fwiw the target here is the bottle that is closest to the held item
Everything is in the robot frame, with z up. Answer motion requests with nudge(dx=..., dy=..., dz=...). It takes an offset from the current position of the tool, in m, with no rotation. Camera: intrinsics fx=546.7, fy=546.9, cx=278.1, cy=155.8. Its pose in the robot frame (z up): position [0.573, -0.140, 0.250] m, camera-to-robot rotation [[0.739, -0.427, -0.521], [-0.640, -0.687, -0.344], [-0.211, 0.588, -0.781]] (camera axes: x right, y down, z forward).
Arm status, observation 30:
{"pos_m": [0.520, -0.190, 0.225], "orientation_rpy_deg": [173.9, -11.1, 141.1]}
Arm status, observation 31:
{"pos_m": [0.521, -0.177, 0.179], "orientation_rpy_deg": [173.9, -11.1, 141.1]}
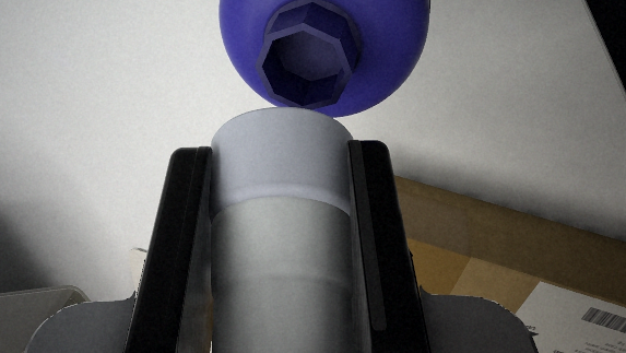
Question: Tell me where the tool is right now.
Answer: [0.521, -0.177, 0.179]
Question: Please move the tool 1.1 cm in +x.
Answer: nudge(dx=0.011, dy=0.000, dz=0.000)
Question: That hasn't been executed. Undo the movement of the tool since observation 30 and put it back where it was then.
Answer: nudge(dx=-0.001, dy=-0.013, dz=0.046)
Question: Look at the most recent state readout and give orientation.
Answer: [173.9, -11.1, 141.1]
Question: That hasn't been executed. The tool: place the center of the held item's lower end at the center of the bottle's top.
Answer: nudge(dx=0.002, dy=0.003, dz=-0.021)
